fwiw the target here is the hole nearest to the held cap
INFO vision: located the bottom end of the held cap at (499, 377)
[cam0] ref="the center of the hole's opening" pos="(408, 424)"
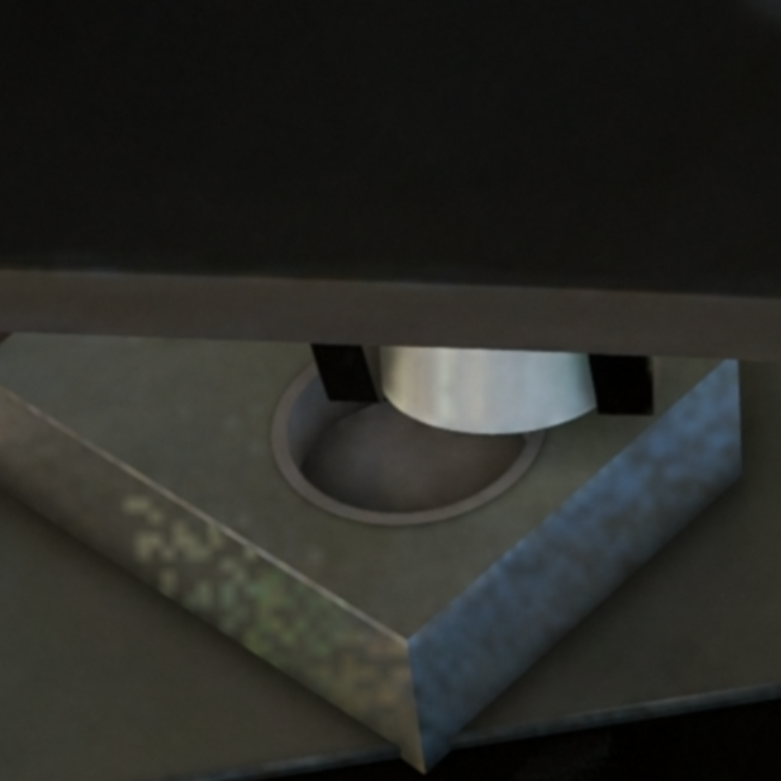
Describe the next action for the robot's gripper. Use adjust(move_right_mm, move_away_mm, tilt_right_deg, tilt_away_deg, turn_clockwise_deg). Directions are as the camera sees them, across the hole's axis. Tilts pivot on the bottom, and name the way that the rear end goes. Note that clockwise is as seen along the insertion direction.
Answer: adjust(-12.0, 2.7, -4, -15, 0)
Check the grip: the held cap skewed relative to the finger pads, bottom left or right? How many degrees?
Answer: 0°
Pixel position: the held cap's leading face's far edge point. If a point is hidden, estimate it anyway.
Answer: (489, 320)
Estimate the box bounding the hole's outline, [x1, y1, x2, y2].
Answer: [286, 339, 531, 513]
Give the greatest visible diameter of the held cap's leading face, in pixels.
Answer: 243
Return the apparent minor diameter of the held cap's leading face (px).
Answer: 117
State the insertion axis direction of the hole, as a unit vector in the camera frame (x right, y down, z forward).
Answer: [0.13, 0.67, 0.73]
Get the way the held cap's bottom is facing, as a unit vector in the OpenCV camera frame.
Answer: [0.07, 0.85, 0.53]
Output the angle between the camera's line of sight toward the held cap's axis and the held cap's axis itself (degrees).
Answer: 61
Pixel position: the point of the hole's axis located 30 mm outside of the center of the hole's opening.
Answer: (385, 248)
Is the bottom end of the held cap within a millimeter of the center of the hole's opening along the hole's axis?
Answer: no
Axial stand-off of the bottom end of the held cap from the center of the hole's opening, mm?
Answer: 8.8 mm
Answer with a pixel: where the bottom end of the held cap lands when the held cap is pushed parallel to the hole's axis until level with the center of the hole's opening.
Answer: (504, 427)
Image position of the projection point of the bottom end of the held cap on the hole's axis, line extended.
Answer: (401, 374)
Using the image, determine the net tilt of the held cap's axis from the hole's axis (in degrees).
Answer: 16
